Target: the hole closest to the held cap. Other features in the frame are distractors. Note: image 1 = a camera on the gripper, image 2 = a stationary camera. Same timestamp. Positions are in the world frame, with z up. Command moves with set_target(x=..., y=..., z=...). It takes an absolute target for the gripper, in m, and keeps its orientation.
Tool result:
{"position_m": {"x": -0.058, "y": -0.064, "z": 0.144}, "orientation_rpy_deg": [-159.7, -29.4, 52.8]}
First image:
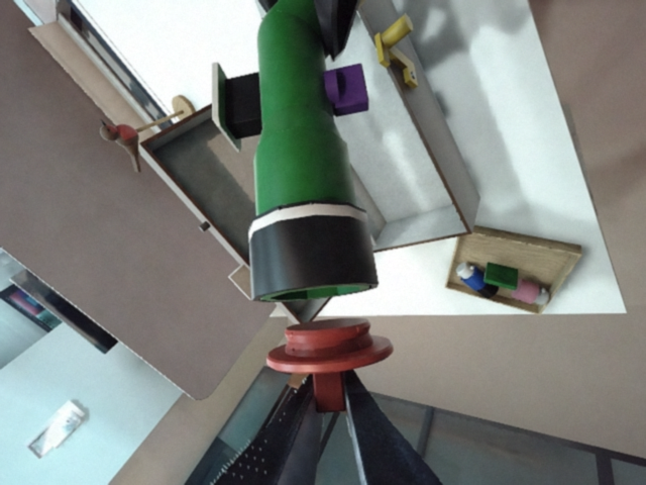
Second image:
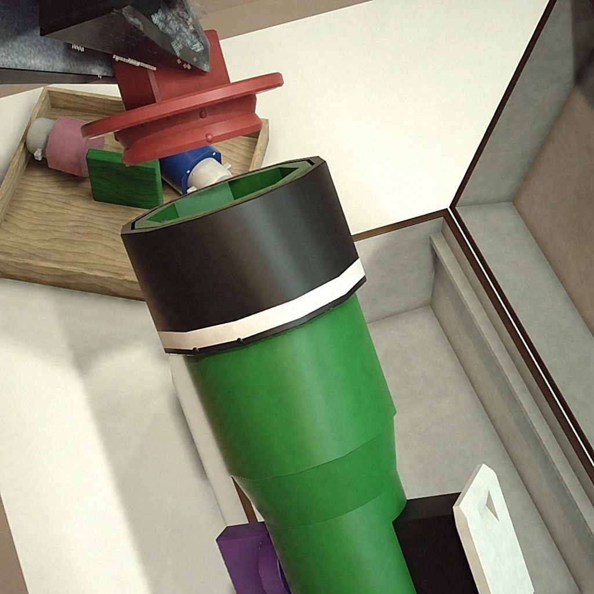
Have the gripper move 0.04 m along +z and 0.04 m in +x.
set_target(x=-0.018, y=-0.064, z=0.184)
